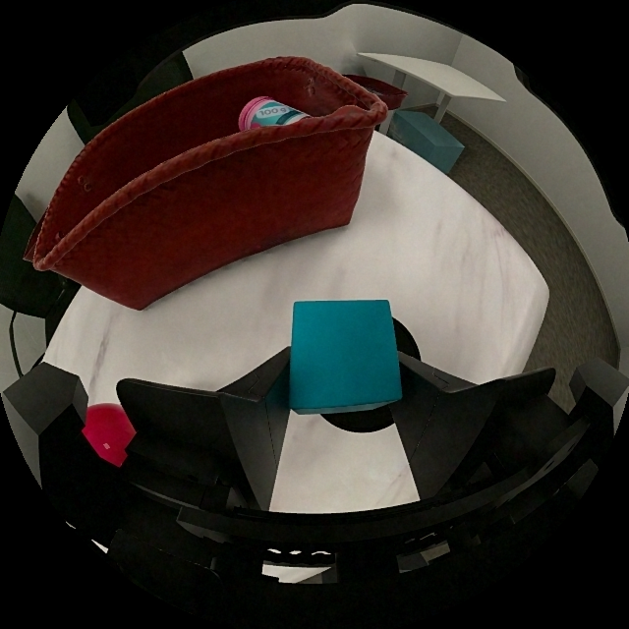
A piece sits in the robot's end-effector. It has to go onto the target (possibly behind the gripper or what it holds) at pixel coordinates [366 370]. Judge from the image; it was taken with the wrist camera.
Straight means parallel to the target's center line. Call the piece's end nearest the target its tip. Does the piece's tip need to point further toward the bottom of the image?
No

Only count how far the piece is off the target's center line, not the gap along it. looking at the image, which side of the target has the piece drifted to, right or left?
left
